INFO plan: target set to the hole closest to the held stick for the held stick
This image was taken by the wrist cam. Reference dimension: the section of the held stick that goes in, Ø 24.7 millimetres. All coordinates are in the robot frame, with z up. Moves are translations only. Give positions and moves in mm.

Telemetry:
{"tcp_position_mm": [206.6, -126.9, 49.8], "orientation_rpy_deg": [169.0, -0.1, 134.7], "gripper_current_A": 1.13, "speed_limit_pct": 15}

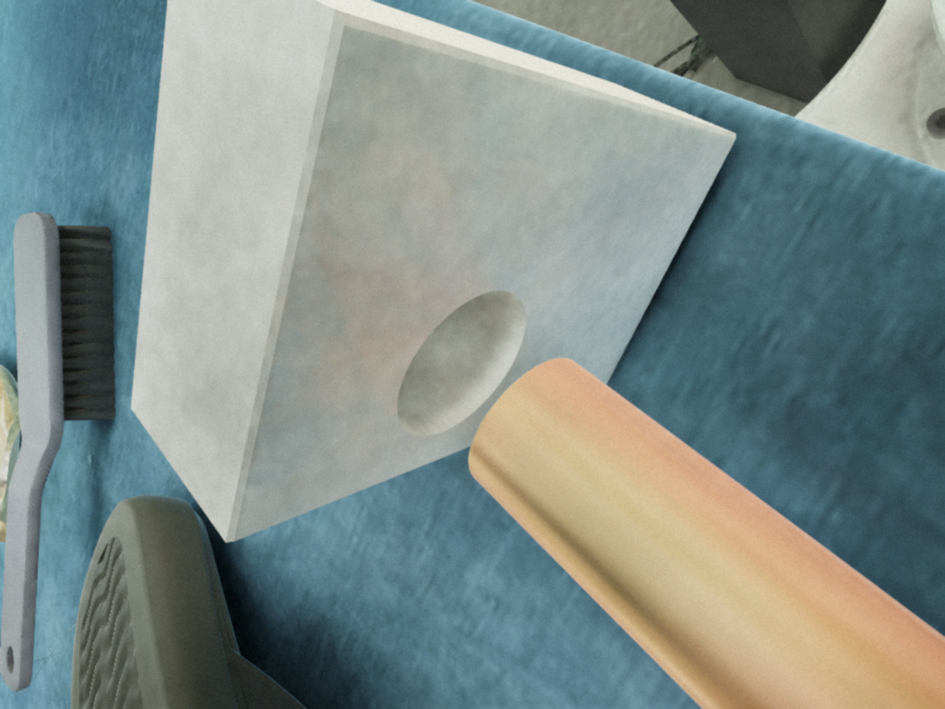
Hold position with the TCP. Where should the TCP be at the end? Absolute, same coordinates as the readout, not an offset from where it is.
[206.6, -126.9, 49.8]
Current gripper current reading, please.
1.13 A
